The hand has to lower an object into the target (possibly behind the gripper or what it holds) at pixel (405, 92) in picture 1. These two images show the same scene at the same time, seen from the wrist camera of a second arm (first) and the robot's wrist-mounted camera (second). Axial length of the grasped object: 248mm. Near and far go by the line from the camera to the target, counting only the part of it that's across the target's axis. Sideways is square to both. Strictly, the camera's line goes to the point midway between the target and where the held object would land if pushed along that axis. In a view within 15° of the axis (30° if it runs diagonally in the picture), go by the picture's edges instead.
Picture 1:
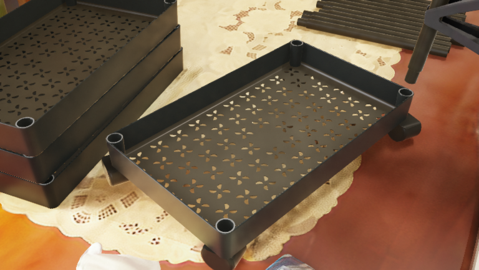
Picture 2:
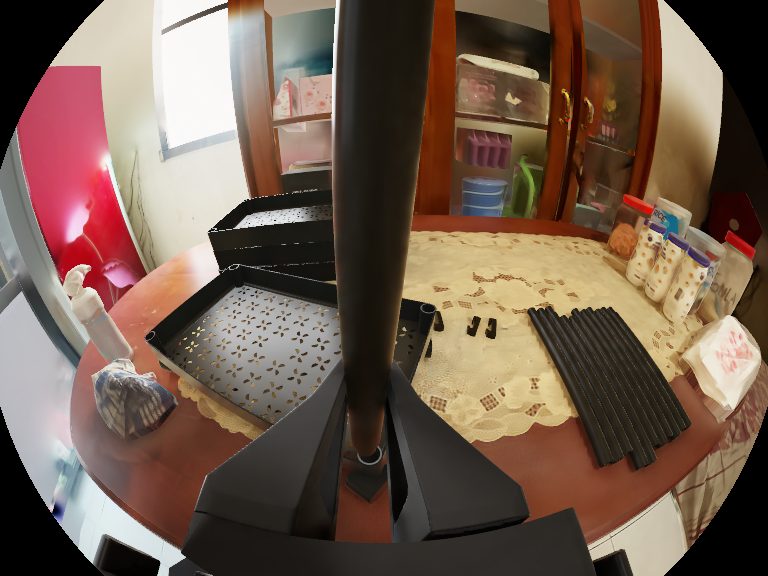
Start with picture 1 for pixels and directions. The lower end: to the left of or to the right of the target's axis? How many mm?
1.5 mm right
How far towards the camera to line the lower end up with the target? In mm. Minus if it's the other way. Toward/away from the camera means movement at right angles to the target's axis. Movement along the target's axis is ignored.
-1.6
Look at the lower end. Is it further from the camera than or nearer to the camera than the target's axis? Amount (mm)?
1.6 mm nearer
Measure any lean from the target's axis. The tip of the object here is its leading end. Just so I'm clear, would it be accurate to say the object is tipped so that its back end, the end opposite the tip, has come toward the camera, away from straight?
No
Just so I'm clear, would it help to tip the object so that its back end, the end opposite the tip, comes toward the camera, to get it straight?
Yes
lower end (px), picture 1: (410, 81)
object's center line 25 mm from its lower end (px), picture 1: (417, 62)
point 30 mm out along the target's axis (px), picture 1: (411, 70)
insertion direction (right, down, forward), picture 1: [0.00, 0.78, 0.62]
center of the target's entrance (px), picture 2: (369, 453)
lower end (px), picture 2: (365, 446)
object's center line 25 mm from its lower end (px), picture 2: (365, 434)
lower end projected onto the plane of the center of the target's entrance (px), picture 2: (367, 455)
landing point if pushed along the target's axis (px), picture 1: (407, 93)
